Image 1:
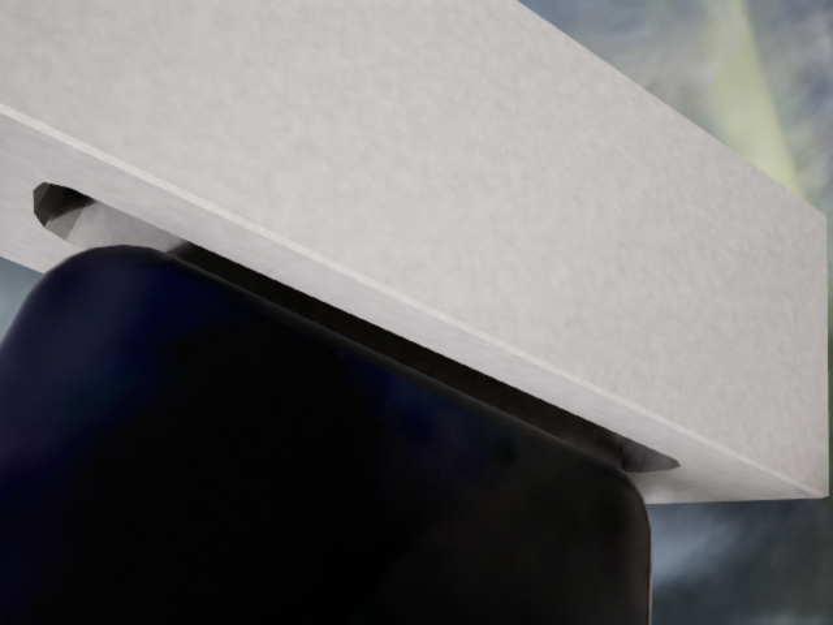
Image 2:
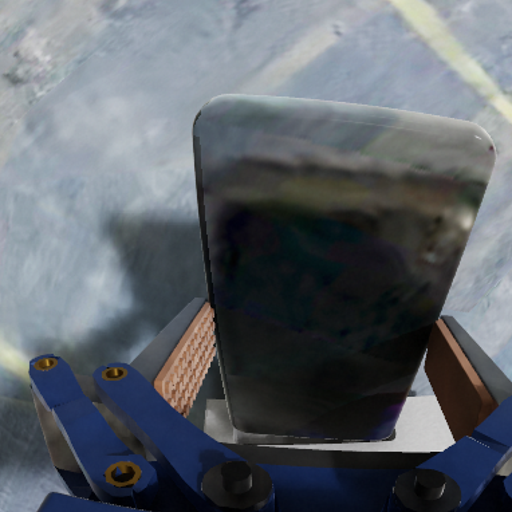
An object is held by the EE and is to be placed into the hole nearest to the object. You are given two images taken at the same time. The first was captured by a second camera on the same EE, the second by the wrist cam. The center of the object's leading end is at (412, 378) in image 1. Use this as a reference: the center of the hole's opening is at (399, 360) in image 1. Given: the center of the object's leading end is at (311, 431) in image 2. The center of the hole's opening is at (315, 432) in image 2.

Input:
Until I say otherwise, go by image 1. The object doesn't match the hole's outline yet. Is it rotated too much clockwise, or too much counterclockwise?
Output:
It's rotated too much clockwise.

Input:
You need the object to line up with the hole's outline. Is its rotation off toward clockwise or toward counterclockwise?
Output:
It's off toward clockwise.

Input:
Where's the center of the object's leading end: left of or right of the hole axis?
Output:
right

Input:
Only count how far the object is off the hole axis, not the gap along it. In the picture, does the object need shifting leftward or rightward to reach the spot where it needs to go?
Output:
It needs shifting leftward.

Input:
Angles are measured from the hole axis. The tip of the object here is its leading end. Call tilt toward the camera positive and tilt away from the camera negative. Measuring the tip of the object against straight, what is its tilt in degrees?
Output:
-4.0°

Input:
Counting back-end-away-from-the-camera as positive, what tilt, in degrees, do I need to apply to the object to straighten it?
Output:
4.0 degrees

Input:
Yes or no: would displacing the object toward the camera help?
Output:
Yes

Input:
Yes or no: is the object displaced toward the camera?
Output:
No
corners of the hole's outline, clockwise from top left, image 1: (32, 170), (694, 467), (619, 474), (34, 227)
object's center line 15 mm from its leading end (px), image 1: (384, 507)
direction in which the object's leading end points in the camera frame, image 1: [0.19, -0.86, 0.47]
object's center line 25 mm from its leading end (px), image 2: (314, 405)
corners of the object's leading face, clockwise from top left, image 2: (241, 418), (381, 427), (382, 442), (239, 434)
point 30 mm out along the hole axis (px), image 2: (319, 396)
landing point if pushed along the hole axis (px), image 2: (311, 433)
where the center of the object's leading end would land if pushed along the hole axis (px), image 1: (415, 367)

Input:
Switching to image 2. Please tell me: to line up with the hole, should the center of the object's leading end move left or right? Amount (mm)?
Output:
2 mm right

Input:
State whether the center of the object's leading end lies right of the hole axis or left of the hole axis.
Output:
left
